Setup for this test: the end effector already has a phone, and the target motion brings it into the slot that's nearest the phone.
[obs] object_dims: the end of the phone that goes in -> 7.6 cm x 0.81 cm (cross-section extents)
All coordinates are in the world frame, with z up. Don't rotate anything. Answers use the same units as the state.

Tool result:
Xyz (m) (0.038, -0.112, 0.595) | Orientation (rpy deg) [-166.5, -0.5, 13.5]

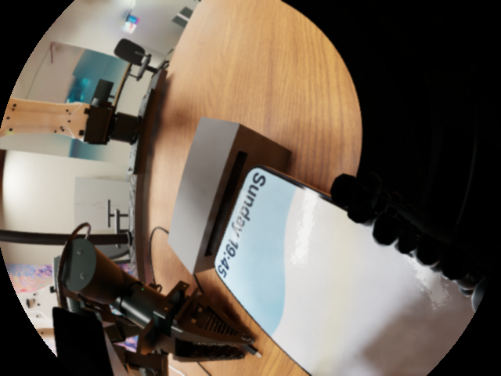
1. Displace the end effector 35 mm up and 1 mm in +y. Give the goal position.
(0.038, -0.111, 0.630)
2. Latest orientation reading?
[-166.5, -0.5, 13.5]
